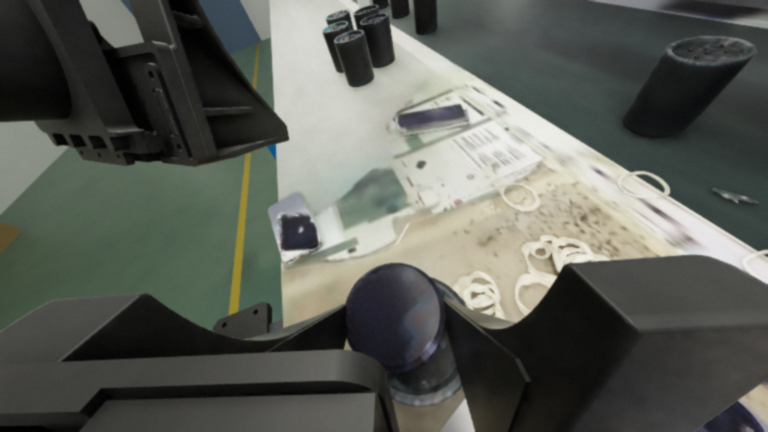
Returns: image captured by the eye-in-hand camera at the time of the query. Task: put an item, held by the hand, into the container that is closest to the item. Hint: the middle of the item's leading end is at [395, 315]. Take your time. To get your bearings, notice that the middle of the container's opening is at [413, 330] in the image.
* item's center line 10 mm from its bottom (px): [392, 311]
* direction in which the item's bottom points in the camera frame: [0.23, 0.57, 0.79]
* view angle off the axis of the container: 12°
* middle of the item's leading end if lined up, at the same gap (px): [411, 327]
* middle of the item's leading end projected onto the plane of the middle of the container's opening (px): [398, 318]
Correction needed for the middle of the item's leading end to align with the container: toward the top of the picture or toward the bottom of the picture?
down
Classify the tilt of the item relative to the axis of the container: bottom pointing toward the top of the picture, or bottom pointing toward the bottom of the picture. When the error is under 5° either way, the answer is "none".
none
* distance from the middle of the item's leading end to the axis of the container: 11.6 mm
